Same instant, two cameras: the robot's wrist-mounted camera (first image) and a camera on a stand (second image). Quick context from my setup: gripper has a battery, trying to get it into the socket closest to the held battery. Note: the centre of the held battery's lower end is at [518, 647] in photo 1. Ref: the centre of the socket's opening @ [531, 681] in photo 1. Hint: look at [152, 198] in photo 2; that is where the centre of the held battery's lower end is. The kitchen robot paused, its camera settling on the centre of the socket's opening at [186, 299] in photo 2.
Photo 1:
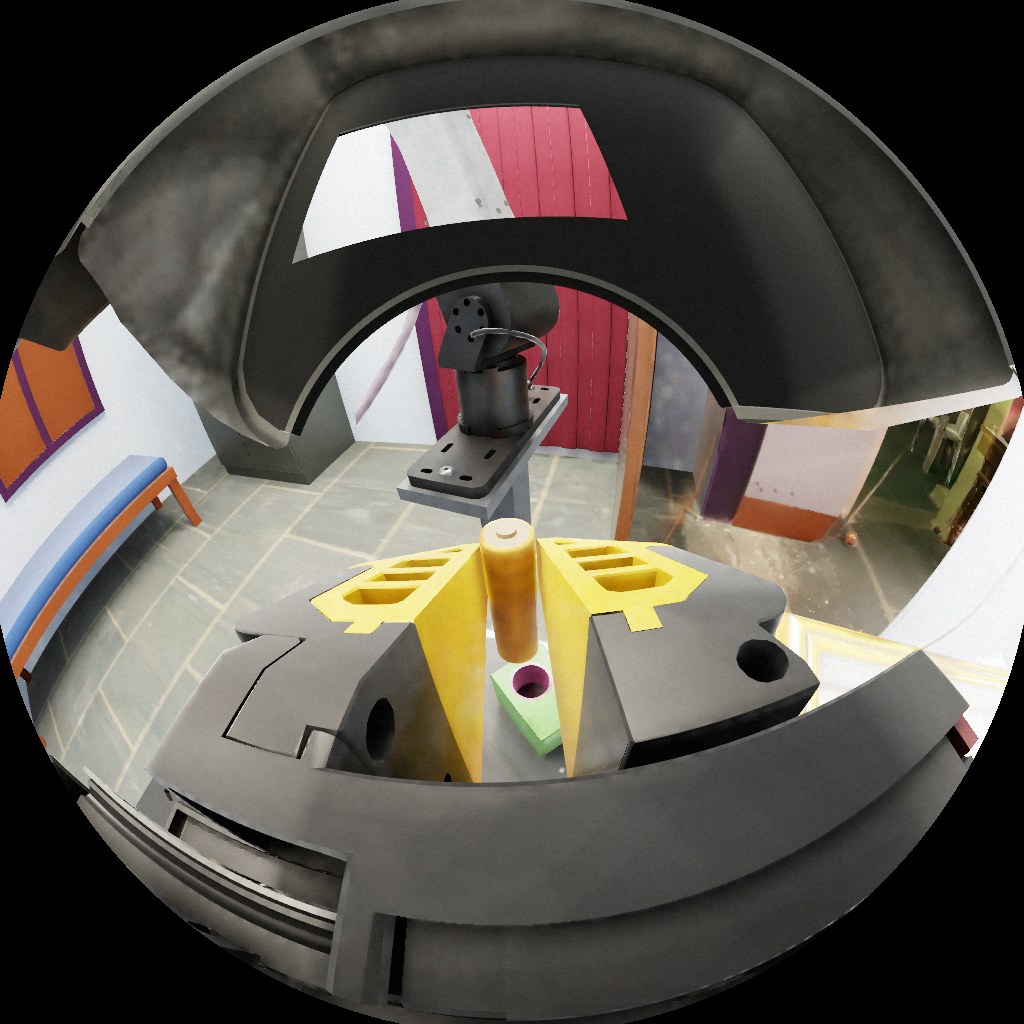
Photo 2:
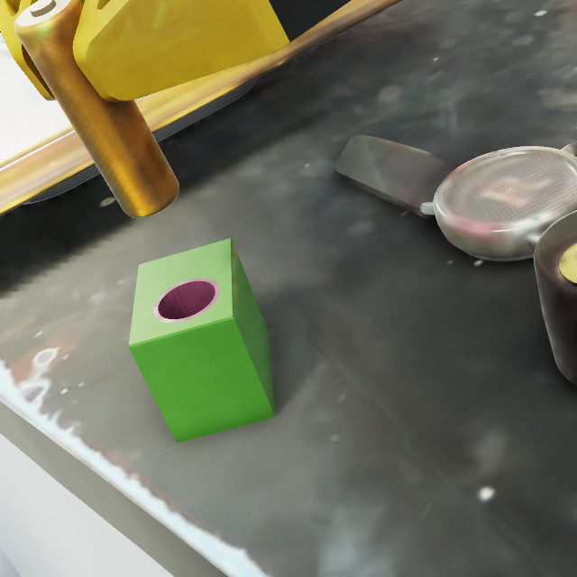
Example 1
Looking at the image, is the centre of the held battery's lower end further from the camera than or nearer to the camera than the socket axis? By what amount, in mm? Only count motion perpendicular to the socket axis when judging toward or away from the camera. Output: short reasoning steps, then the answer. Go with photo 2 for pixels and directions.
Photo 2: bottom at [152, 198], socket at [186, 299]
Photo 1: bottom at [518, 647], socket at [531, 681]
Let g be the gap along the axis, d the offset away from photo 2's camera, and s the offset to the right in photo 2
s ≈ 2.3 mm
In photo 2 it looks 24.3 mm out along the axis: 0.85 g + 0.53 d = 24.3
In photo 1 it looks 11.9 mm out along the axis: 0.38 g - 0.64 d - 0.67 s = 11.9
Solving: g = 30.4 mm, d = -2.9 mm
So: nearer, 2.9 mm
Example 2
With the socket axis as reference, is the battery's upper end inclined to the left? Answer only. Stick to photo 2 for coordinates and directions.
yes
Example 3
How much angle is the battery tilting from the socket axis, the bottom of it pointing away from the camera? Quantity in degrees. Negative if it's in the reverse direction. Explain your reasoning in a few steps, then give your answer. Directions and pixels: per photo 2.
If it were straight, the battery would be seen about 64° from end-on
It's seen about 59° from end-on
Its upper end leans 64 - 59 = 5° nearer to the camera, so its bottom points further from the camera
So: 5
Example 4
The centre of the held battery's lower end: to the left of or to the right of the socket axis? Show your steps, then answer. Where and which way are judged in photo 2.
Bottom at [152, 198], socket at [186, 299]
Gap along the axis ≈ 30.5 mm
Pushed straight in, it lands at [197, 301]
Its miss has a component of 9.2 px to the right
Scale that way ≈ 4.04 px/mm
Offset = 9.2 / 4.04 = 2.3 mm
So: right
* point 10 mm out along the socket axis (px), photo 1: [530, 671]
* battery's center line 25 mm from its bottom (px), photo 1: [513, 598]
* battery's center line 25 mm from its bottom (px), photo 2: [101, 109]
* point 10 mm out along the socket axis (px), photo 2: [172, 268]
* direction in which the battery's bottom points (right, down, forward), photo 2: [0.34, 0.70, 0.63]
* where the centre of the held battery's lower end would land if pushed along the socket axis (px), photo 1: [522, 681]
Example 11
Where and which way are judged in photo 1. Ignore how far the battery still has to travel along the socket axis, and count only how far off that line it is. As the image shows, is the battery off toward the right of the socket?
No
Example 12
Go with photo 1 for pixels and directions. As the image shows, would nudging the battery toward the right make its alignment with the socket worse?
No
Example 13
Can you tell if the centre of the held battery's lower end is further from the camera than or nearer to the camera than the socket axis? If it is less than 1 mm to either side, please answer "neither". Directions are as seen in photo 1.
neither
